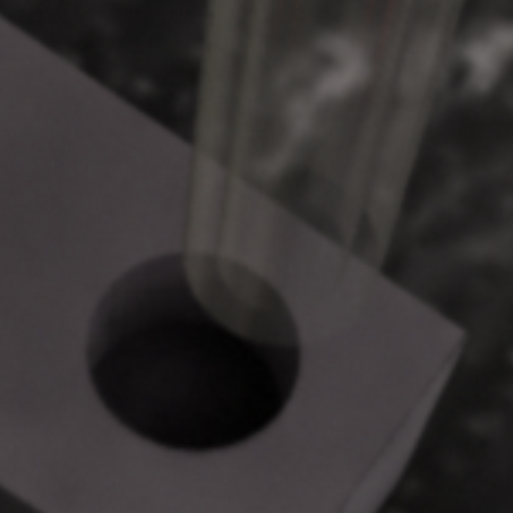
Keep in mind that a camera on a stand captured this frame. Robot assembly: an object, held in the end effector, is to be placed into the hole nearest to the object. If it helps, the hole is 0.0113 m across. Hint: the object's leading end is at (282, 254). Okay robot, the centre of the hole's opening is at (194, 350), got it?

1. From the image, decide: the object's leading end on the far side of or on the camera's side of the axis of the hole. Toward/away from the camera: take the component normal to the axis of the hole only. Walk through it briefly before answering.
Leading end at (282, 254), hole at (194, 350)
Gap along the axis ≈ 10.4 mm
Pushed straight in, it lands at (266, 318)
Its miss has a component of 46.5 px away from the camera
Scale that way ≈ 17.35 px/mm
Offset = 46.5 / 17.35 = 2.7 mm
=> far side
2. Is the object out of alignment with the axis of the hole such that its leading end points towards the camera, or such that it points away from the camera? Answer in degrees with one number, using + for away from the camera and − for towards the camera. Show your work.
If it were straight, the object would be seen about 20° from end-on
It's seen about 20° from end-on
Its top leans 20 - 20 = 0°
=> 0
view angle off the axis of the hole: 18 degrees
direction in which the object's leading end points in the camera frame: [-0.29, 0.26, 0.92]
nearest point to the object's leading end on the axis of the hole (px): (205, 288)
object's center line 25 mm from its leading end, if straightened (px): (331, 57)
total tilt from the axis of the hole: 1 degree
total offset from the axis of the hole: 4.3 mm
